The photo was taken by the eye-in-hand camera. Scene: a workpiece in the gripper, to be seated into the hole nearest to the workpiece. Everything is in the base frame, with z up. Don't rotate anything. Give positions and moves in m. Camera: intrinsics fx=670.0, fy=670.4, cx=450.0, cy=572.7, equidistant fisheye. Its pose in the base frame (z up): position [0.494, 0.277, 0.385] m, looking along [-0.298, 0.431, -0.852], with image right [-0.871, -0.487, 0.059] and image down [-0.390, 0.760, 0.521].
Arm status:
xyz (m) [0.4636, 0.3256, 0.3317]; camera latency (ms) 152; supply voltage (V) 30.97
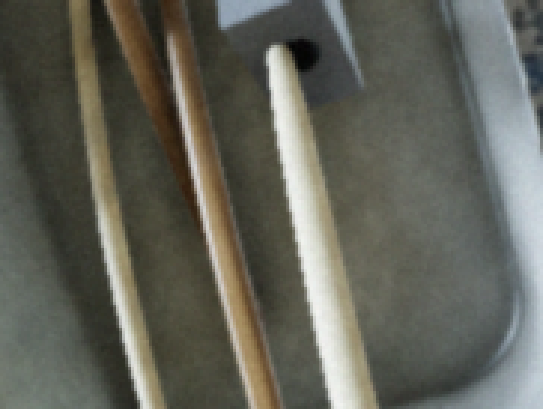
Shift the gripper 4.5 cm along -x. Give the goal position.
[0.4186, 0.3256, 0.3317]

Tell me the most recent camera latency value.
152 ms
